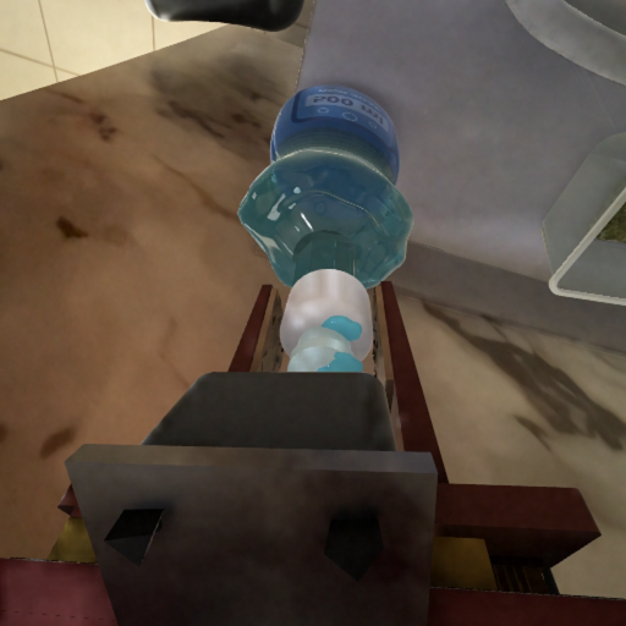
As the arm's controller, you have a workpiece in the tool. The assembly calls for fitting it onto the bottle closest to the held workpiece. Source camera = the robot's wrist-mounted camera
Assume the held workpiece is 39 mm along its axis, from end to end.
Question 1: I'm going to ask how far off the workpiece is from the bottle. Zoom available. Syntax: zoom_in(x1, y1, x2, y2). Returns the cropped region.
zoom_in(220, 220, 440, 440)
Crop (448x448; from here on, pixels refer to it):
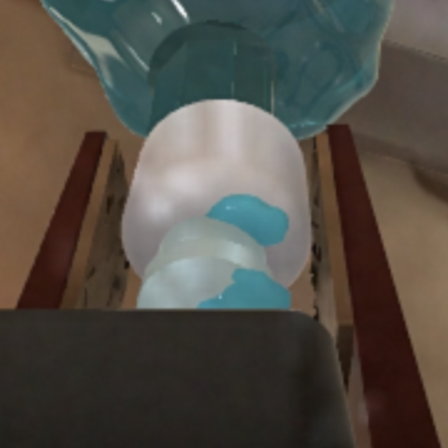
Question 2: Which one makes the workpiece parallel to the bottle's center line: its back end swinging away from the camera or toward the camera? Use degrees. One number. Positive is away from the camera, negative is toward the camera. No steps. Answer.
+14
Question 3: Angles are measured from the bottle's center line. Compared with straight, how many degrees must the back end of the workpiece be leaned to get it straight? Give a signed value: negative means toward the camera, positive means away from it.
+14°
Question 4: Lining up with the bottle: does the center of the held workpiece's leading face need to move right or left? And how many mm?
2 mm left
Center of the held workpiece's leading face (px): (220, 176)
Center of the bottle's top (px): (211, 149)
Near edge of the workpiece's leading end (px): (227, 99)
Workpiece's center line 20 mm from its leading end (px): (215, 238)
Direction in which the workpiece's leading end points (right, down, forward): [0.08, -0.51, 0.86]
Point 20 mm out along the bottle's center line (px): (205, 226)
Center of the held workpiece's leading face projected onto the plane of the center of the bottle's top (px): (222, 150)
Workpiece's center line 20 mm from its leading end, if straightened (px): (215, 260)
